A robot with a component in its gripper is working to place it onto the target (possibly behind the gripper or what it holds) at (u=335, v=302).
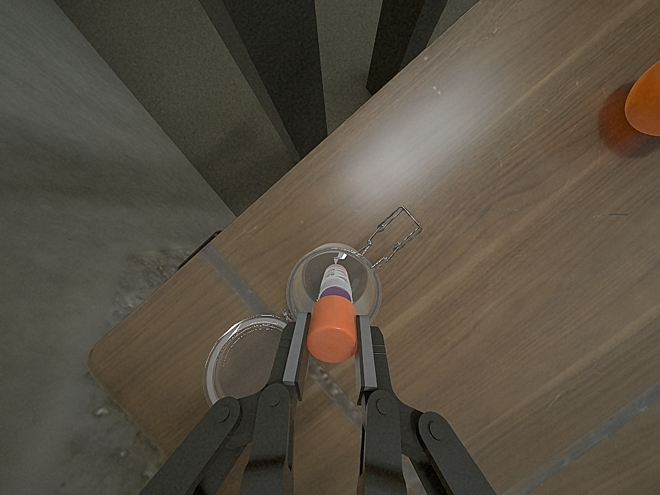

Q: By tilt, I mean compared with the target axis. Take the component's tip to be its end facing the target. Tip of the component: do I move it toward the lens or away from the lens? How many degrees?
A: Away from the lens, 22°
